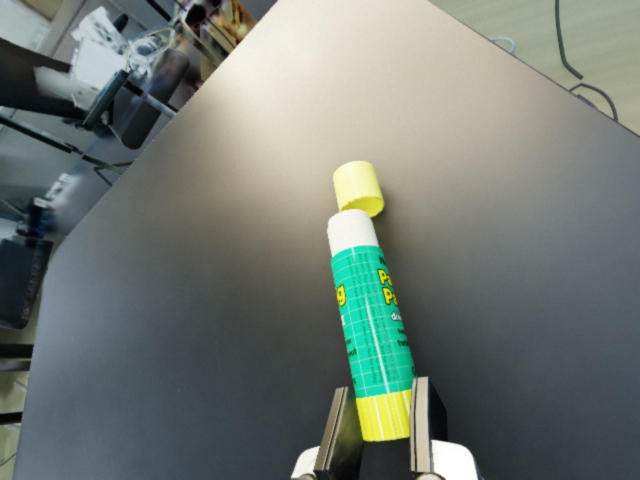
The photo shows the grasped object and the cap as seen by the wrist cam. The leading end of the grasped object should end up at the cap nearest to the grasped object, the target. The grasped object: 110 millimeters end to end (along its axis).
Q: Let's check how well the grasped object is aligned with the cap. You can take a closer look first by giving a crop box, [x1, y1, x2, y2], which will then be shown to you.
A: [180, 90, 510, 420]
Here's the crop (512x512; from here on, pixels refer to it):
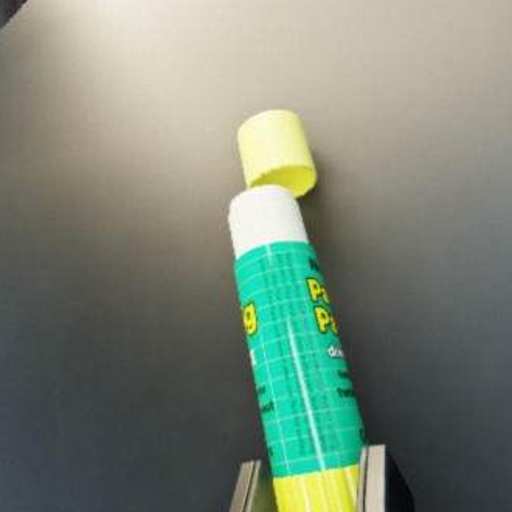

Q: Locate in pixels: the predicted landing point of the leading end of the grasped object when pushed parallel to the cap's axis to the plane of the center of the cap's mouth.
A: [253, 169]

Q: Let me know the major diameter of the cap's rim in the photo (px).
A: 65 px

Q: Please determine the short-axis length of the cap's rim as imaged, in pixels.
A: 32 px

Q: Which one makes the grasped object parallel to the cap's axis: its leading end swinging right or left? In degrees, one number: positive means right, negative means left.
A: 1

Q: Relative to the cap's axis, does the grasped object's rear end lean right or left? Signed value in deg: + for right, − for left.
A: 1

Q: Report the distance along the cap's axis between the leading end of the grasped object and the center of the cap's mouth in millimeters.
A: 15 mm

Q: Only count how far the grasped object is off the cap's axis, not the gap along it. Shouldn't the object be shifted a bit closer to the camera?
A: No

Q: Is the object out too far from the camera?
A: No

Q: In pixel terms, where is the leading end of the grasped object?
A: [260, 202]

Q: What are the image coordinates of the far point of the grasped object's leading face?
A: [265, 217]

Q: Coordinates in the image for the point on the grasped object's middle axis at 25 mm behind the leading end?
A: [274, 260]

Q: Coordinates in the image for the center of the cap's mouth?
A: [282, 185]
